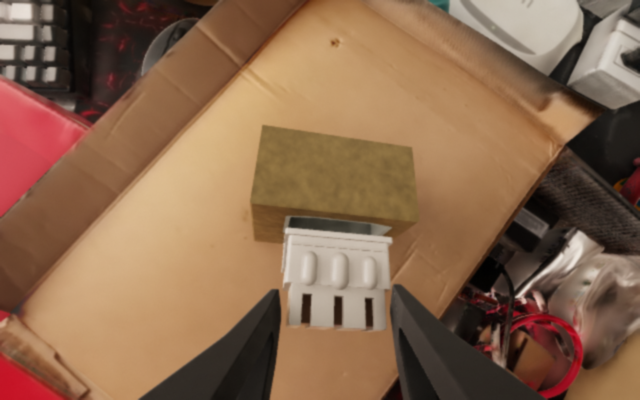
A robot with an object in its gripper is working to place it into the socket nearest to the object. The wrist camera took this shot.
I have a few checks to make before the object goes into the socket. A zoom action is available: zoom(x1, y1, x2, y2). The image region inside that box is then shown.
zoom(240, 160, 440, 360)
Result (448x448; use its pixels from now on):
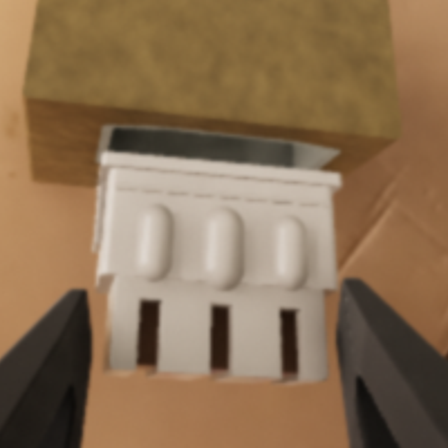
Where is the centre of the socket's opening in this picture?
(212, 156)
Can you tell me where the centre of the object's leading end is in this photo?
(213, 180)
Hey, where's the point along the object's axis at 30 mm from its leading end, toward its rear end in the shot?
(210, 349)
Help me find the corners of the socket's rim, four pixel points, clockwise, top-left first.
(114, 123), (334, 147), (292, 183), (104, 164)
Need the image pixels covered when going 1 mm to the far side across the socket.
1.6
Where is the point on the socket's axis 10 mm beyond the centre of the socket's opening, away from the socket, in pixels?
(211, 203)
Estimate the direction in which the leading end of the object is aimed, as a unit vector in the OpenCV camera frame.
[0.04, -0.89, 0.45]
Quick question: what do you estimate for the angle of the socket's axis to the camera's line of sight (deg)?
71°
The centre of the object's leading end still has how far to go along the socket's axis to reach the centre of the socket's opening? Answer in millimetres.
8.7 mm
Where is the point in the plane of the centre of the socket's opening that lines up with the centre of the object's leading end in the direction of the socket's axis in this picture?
(214, 137)
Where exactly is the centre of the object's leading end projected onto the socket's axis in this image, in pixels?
(211, 197)
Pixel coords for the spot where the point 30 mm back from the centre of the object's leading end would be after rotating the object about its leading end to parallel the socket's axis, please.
(208, 349)
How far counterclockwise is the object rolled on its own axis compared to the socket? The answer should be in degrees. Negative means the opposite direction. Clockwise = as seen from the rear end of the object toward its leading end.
1
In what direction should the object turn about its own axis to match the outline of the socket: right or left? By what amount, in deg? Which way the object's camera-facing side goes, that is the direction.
right, 1°
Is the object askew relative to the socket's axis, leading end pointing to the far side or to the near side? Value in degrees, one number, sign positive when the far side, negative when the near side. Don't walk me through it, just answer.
2
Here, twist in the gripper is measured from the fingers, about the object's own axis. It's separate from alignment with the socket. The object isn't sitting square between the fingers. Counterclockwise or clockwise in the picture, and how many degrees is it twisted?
Clockwise, 12°
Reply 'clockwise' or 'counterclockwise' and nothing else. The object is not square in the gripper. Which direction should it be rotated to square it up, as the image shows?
counterclockwise
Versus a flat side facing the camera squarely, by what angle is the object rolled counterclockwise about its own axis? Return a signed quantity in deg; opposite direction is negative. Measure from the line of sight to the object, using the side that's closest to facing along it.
-11
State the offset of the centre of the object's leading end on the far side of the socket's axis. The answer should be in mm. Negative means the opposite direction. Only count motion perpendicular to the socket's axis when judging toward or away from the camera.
-11.7
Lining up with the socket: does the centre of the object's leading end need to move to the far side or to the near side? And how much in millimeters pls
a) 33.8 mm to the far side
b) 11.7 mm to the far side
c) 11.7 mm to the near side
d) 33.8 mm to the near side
b
